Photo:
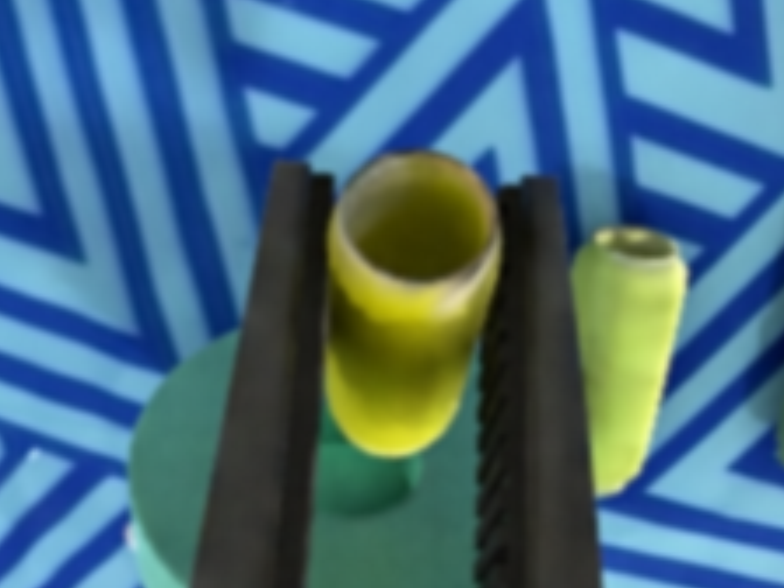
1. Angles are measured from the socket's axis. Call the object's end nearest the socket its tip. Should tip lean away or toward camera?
toward
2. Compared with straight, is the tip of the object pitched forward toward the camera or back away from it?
The tip is pitched back away from the camera.
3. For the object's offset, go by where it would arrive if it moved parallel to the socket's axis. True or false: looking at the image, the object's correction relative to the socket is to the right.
False
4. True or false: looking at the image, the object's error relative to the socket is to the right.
True
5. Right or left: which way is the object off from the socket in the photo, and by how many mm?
Right, 5.8 mm
